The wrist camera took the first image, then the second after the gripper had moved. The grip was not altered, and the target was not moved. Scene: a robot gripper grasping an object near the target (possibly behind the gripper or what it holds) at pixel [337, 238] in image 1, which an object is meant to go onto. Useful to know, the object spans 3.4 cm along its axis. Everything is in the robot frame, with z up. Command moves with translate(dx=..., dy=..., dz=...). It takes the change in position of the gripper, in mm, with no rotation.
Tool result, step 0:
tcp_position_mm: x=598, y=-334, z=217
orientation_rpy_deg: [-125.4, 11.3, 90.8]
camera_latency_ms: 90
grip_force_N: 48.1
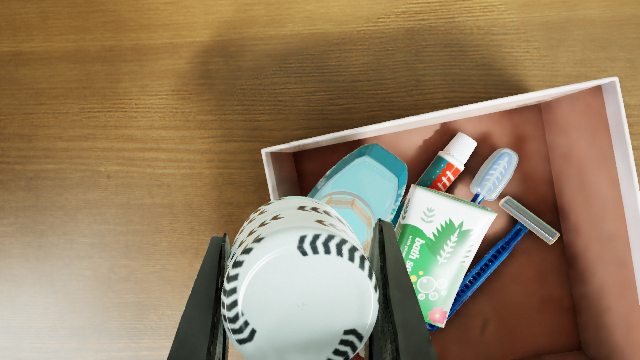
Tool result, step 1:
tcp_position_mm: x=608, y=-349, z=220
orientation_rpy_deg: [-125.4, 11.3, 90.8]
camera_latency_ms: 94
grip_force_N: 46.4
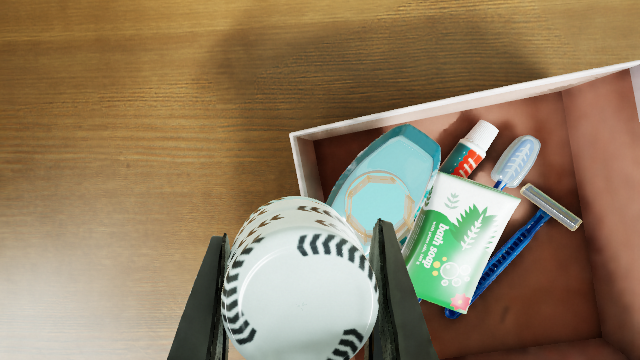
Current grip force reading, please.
46.4 N
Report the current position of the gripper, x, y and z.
x=608, y=-349, z=220
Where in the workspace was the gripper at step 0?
x=598, y=-334, z=217
